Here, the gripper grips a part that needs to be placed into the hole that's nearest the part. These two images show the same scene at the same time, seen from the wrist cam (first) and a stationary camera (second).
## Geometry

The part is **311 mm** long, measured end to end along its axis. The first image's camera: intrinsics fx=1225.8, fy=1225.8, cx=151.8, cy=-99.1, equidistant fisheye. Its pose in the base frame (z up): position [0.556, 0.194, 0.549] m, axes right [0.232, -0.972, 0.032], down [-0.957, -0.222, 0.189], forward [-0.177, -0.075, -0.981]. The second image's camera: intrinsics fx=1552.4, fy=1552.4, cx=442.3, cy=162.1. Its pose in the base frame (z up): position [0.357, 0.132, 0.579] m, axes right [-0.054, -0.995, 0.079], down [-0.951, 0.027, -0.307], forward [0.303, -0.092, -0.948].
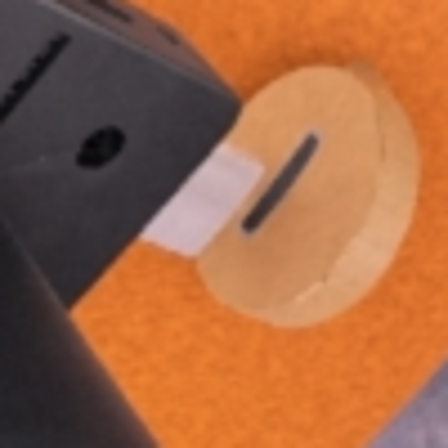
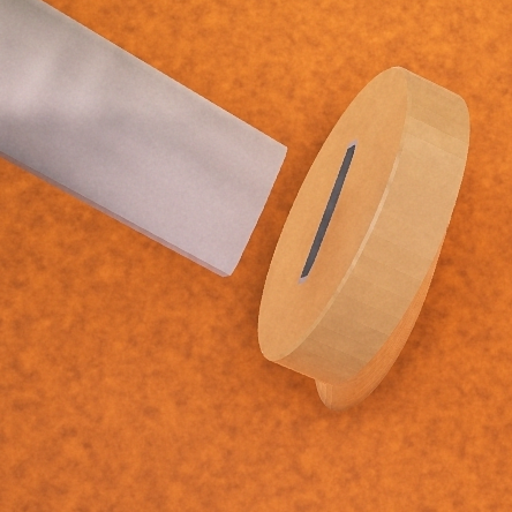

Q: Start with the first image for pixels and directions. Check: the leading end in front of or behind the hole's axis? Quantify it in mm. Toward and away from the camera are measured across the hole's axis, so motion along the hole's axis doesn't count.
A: In front, 4.5 mm

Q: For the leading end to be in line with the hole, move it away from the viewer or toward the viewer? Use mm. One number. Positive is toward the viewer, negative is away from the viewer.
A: -4.5

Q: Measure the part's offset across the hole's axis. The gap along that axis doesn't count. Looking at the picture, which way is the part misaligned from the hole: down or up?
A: Down

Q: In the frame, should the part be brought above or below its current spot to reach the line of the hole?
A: Above

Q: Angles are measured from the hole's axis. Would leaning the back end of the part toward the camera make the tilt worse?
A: Yes

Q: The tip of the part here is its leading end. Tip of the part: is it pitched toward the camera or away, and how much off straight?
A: Away, 9.3°
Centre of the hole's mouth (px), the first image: (280, 185)
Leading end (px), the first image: (226, 210)
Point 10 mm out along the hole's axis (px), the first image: (251, 172)
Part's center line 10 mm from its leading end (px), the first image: (198, 198)
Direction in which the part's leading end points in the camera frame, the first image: [0.66, 0.45, 0.60]
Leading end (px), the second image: (257, 211)
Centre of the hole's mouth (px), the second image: (329, 209)
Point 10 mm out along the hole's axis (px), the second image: (285, 189)
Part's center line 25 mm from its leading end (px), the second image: (148, 147)
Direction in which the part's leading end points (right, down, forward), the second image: [0.77, 0.49, 0.41]
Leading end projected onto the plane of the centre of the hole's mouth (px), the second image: (328, 243)
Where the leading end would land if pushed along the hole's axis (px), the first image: (272, 231)

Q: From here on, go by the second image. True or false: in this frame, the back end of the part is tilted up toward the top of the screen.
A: True
